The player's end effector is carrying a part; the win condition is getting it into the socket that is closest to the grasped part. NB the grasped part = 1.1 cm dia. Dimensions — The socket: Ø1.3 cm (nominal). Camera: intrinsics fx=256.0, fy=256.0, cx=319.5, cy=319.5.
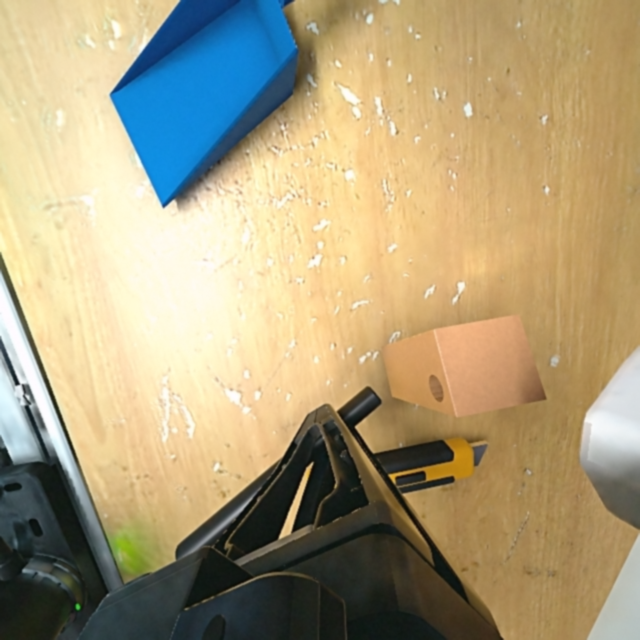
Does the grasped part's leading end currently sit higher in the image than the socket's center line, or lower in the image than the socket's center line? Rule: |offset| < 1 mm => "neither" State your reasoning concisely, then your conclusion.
Leading end at (375, 393), socket at (435, 388)
Gap along the axis ≈ 28.5 mm
Pushed straight in, it lands at (431, 382)
Its miss has a component of 6.4 px toward the top of the picture
Scale that way ≈ 2.19 px/mm
Offset = 6.4 / 2.19 = 2.9 mm
Answer: Higher
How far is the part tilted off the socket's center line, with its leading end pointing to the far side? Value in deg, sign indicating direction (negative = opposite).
-13
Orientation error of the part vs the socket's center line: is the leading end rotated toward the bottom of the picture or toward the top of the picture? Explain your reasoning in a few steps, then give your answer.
Leading end at (375, 393)
50 mm back along its center line: (295, 460)
If it were straight, that would be at (272, 412)
The difference has a component of 53.4 px toward the bottom of the picture
At about 2.29 px/mm, that's 53.4 / 2.29 = 23.3 mm
Its back end leans asin(23.3 / 50) = 28° that way, so its leading end points toward the top of the picture
Answer: Up
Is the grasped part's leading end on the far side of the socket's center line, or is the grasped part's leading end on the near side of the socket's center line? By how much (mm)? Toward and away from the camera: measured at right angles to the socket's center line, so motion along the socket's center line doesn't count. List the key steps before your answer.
Leading end at (375, 393), socket at (435, 388)
Gap along the axis ≈ 28.5 mm
Pushed straight in, it lands at (431, 382)
Its miss has a component of 2.3 px to the far side
Scale that way ≈ 0.92 px/mm
Offset = 2.3 / 0.92 = 2.5 mm
Answer: Far side, 2.5 mm
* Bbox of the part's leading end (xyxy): [368, 384, 383, 402]
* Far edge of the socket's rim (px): (430, 389)
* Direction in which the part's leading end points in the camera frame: [0.77, -0.64, 0.03]
